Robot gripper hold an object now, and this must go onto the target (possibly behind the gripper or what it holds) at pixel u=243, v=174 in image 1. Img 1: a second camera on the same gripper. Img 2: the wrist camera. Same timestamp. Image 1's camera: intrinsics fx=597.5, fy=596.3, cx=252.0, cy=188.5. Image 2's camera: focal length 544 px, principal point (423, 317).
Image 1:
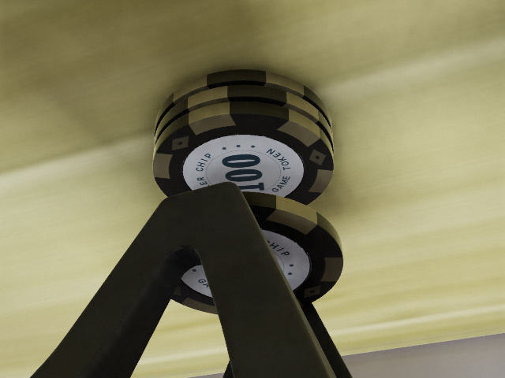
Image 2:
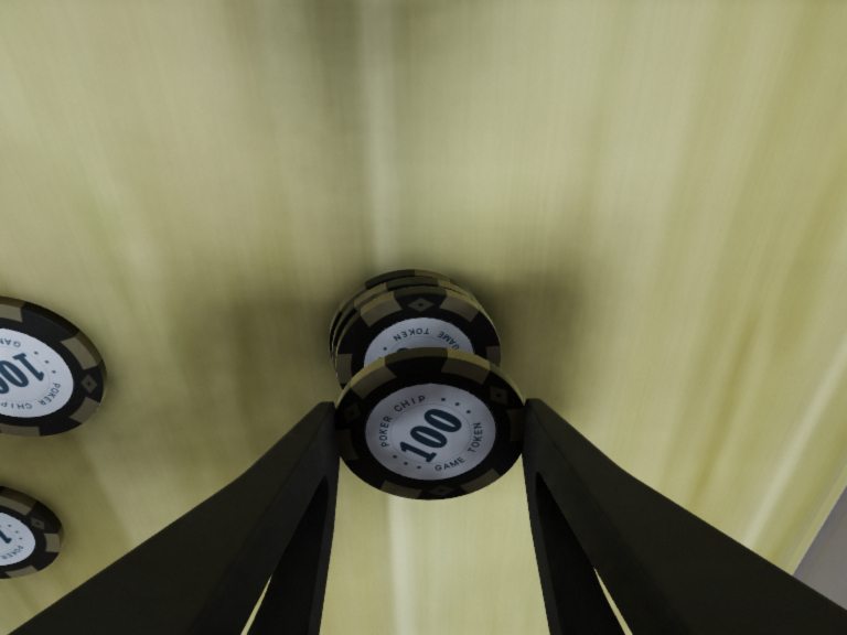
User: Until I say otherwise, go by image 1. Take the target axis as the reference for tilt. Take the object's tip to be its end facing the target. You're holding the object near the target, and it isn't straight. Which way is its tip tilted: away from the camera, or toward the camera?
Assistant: away

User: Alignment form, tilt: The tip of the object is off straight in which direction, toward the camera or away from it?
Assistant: The tip is off straight by 6° away from the camera.

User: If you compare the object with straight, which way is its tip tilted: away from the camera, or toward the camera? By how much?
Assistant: Away from the camera, 6 degrees
